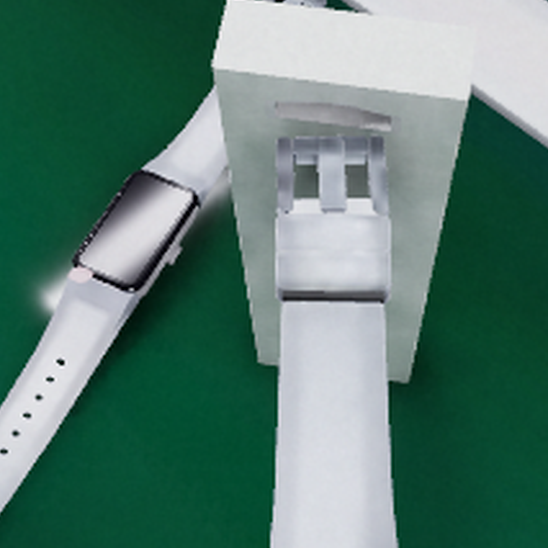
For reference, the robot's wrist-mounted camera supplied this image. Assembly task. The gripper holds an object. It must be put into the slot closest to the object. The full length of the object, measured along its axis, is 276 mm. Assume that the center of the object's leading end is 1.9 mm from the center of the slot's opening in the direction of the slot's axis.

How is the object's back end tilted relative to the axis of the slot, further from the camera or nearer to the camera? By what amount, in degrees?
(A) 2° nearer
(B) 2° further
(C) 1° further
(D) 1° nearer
A
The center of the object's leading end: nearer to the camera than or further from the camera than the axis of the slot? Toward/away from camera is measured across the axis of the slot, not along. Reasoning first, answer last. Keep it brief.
Leading end at [331, 137], slot at [332, 114]
Gap along the axis ≈ 1.9 mm
Pushed straight in, it lands at [332, 129]
Its miss has a component of 14.7 px further from the camera
Scale that way ≈ 4.15 px/mm
Offset = 14.7 / 4.15 = 3.5 mm
Answer: further
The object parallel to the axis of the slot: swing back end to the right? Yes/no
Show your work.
Leading end at [331, 137]
50 mm back along its center line: [328, 370]
If it were straight, that would be at [291, 369]
The difference has a component of 35.9 px to the right
At about 5.89 px/mm, that's 35.9 / 5.89 = 6.1 mm
Its back end leans asin(6.1 / 50) = 7° that way, so its leading end points to the left
Answer: no
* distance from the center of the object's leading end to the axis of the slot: 3.6 mm
